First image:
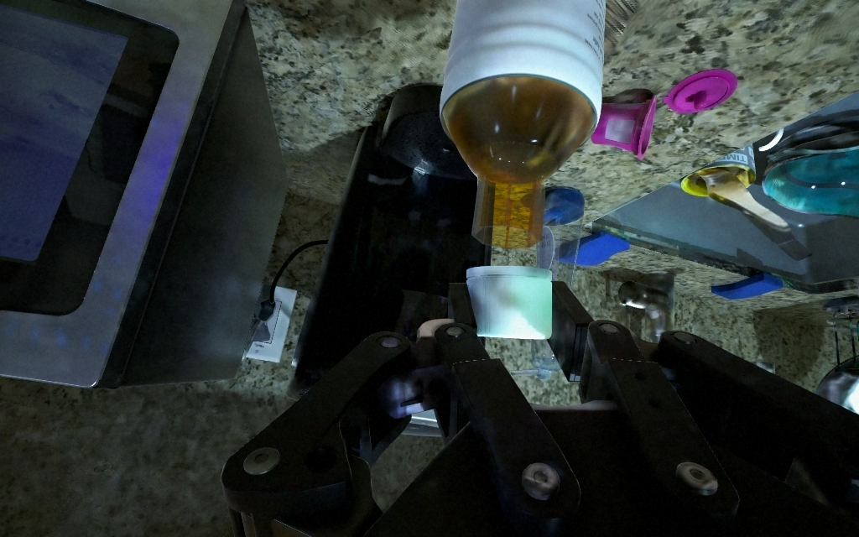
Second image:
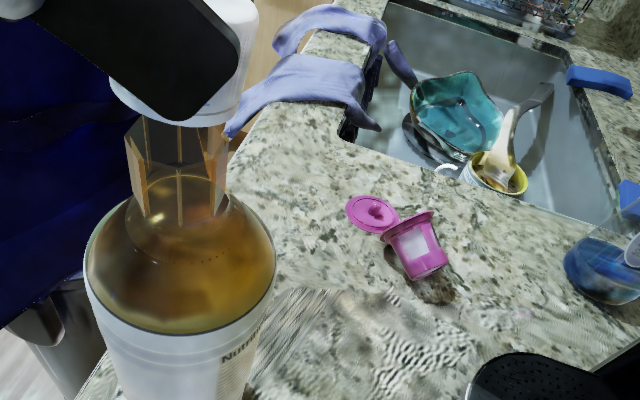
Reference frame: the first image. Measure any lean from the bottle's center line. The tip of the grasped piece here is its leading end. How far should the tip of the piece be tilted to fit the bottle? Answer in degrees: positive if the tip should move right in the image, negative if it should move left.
+5°
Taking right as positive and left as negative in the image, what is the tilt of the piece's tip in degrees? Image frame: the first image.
-5°
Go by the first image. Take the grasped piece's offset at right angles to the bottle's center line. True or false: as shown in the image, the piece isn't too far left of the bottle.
True
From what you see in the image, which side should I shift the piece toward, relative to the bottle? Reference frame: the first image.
The left
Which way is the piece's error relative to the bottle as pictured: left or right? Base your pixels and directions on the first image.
Right
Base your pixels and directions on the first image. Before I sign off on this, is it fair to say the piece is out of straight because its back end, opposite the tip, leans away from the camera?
Yes
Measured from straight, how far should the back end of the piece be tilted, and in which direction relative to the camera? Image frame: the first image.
8°, toward the camera
